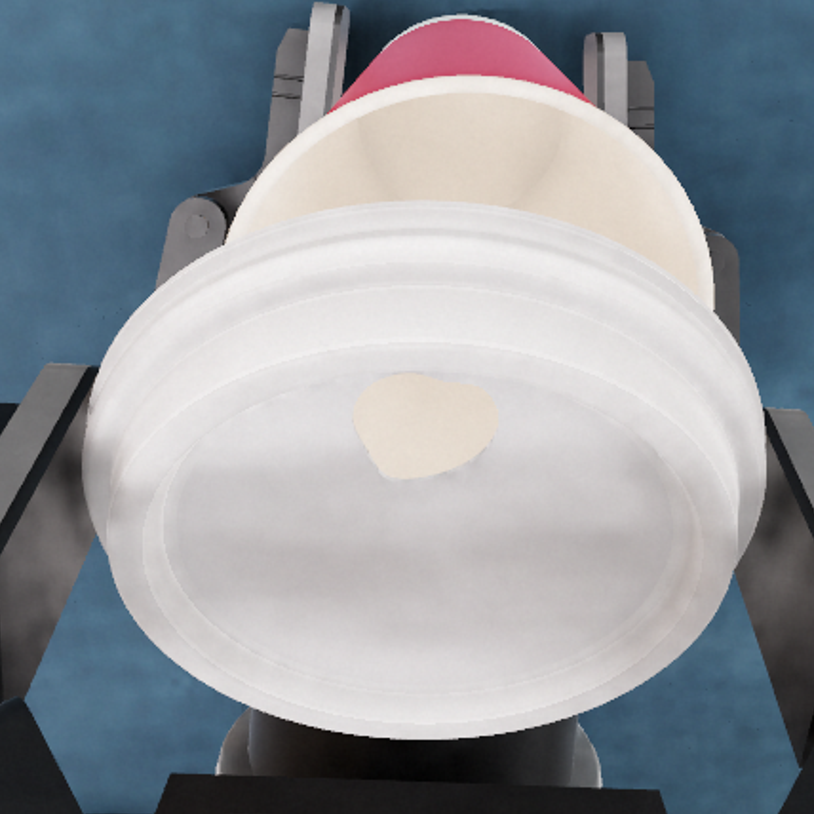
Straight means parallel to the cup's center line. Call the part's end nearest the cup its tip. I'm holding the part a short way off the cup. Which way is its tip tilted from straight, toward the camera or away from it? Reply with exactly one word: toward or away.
toward
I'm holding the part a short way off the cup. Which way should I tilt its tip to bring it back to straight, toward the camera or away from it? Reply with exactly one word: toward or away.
away
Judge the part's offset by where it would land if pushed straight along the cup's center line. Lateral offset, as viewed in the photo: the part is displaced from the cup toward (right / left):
Left
